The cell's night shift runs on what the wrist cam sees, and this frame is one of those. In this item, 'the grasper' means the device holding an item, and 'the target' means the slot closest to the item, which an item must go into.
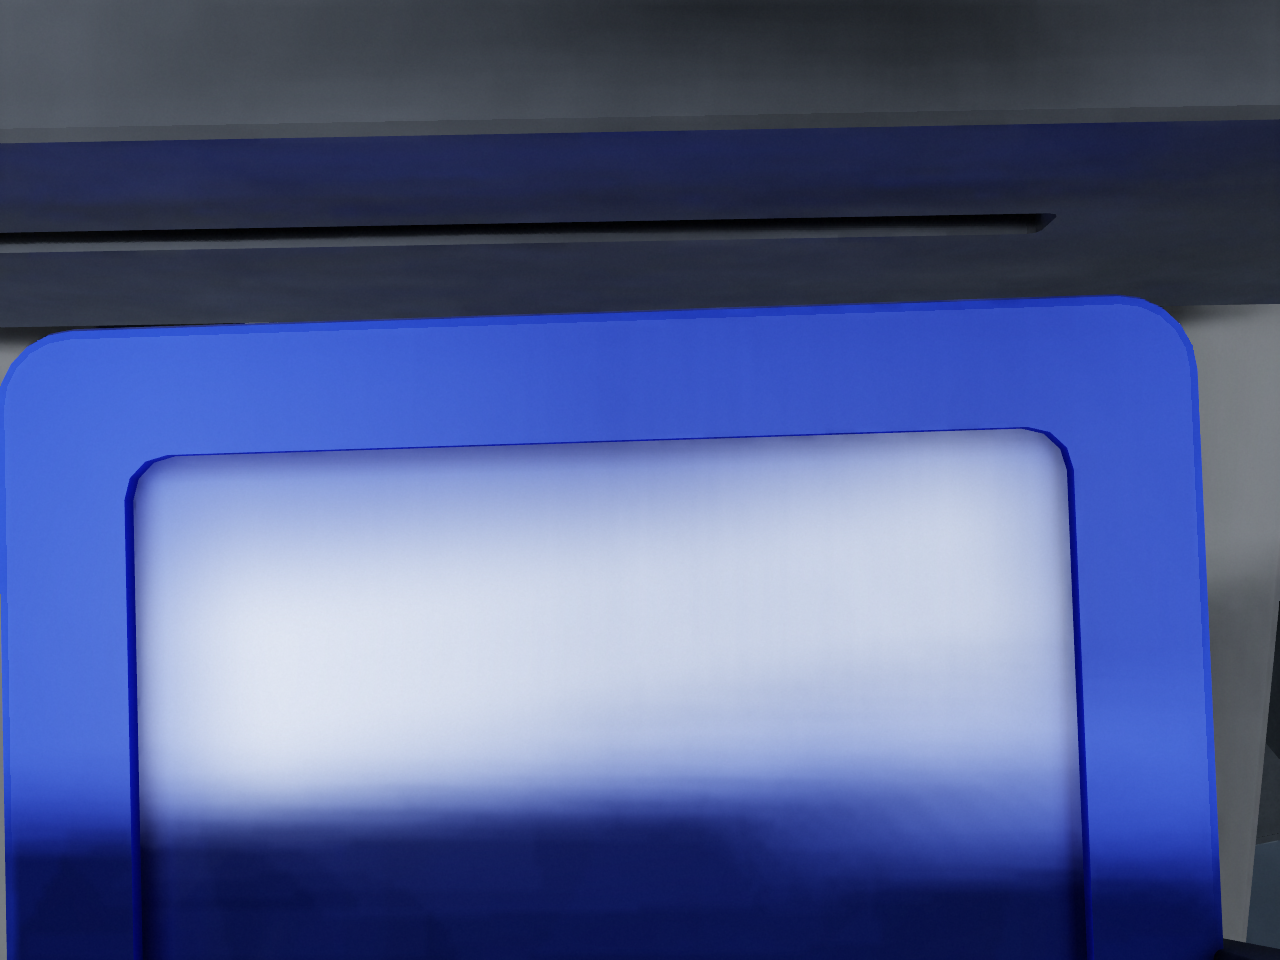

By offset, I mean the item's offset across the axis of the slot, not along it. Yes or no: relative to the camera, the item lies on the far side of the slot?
No

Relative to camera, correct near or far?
Far

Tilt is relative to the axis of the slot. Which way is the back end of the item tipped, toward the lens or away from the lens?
Away from the lens

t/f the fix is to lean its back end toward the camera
true

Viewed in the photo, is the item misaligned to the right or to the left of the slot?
Right

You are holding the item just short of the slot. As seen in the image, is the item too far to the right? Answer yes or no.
Yes
